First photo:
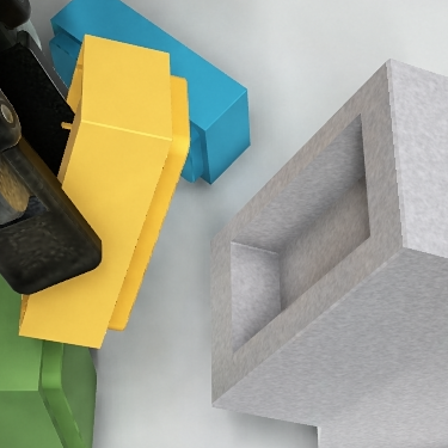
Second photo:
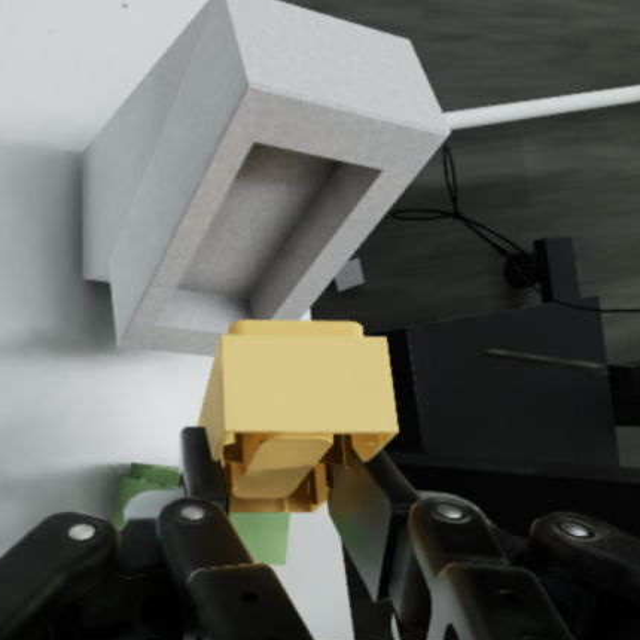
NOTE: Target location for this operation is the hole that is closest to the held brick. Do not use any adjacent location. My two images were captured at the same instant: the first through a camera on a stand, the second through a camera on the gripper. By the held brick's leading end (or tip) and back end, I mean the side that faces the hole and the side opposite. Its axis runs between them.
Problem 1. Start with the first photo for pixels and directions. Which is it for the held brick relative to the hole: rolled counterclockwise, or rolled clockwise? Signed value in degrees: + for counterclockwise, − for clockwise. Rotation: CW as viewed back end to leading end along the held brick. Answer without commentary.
+17

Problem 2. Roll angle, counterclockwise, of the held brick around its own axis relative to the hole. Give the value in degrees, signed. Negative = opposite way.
+17

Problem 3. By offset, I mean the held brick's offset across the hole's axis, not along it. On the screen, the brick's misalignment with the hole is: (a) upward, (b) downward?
(b) downward

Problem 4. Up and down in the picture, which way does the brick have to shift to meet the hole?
Up

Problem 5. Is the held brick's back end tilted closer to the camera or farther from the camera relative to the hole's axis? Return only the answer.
Farther

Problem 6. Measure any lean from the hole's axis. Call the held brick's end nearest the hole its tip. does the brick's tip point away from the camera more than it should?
no

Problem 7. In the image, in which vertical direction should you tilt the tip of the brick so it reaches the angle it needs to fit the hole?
Down

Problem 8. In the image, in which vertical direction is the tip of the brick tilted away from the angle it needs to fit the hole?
Up

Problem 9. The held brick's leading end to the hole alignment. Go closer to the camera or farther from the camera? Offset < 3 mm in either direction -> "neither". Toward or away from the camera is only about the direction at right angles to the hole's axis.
Closer

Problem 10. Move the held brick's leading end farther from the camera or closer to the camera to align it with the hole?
Closer
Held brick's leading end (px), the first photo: (153, 208)
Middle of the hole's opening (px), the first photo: (293, 239)
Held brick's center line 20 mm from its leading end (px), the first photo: (67, 191)
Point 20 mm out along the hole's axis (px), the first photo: (218, 220)
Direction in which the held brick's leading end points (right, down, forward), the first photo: [0.95, 0.18, 0.27]
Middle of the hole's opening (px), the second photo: (256, 256)
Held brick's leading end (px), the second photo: (271, 380)
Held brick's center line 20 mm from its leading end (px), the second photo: (276, 463)
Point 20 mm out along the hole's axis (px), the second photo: (271, 320)
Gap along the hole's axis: 0.035 m
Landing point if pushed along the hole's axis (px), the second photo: (245, 264)
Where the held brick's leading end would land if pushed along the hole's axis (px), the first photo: (286, 241)

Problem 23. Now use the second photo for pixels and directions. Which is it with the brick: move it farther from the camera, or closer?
Move it closer to the camera, 2 mm.

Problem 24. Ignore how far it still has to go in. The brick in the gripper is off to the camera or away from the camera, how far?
Away from the camera, 2 mm.
